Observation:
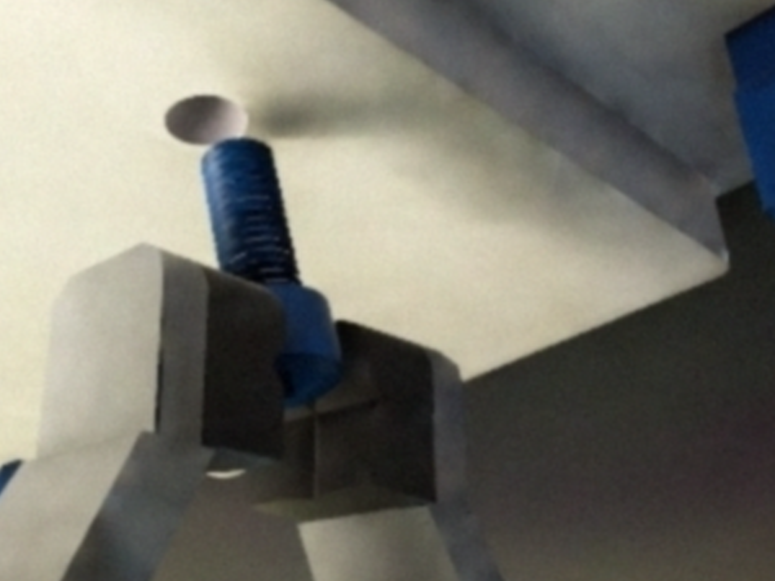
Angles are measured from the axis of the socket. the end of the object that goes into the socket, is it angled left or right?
left

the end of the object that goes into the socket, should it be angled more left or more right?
right

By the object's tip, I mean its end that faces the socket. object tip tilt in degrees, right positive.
-8

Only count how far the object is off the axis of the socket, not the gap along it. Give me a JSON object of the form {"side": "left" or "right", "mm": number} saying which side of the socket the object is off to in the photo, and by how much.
{"side": "right", "mm": 3.3}

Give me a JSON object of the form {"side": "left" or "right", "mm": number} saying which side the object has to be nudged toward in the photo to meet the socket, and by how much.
{"side": "left", "mm": 3.3}

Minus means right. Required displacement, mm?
3.3 mm
